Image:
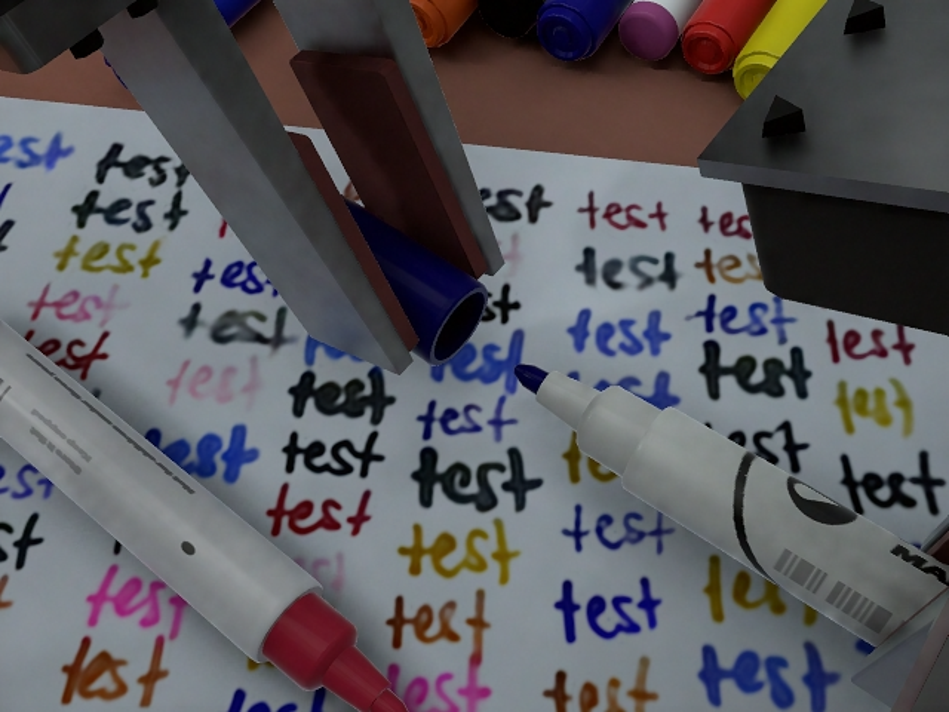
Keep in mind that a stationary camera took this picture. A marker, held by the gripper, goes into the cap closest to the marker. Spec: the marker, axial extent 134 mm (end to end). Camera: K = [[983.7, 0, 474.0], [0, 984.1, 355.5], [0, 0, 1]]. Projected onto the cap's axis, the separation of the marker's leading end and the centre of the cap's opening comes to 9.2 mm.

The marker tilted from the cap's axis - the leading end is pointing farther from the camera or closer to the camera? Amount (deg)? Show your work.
If it were straight, the marker would be seen about 74° from end-on
It's seen about 72° from end-on
Its rear end leans 74 - 72 = 2° closer to the camera, so its leading end points farther from the camera
=> Farther, 2°
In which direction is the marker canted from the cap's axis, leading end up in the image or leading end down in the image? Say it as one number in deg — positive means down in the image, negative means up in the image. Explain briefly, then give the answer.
Leading end at [513, 366]
50 mm back along its center line: [772, 522]
If it were straight, that would be at [763, 536]
The difference has a component of 16.5 px up in the image
At about 6.32 px/mm, that's 16.5 / 6.32 = 2.6 mm
Its rear end leans asin(2.6 / 50) = 3° that way, so its leading end points down in the image
=> 3
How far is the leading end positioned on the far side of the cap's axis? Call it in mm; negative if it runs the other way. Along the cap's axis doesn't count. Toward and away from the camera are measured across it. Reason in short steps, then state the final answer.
Leading end at [513, 366], cap at [459, 326]
Gap along the axis ≈ 9.2 mm
Pushed straight in, it lands at [472, 338]
Its miss has a component of 17.7 px farther from the camera
Scale that way ≈ 1.9 px/mm
Offset = 17.7 / 1.9 = 9.3 mm
=> 9.3
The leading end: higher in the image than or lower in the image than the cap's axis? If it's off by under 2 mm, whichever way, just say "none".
none
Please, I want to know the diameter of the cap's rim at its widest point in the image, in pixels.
80 px
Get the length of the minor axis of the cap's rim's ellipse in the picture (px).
27 px
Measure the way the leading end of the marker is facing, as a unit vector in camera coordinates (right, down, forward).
[-0.80, -0.49, 0.35]
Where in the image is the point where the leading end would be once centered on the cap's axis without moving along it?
[502, 355]
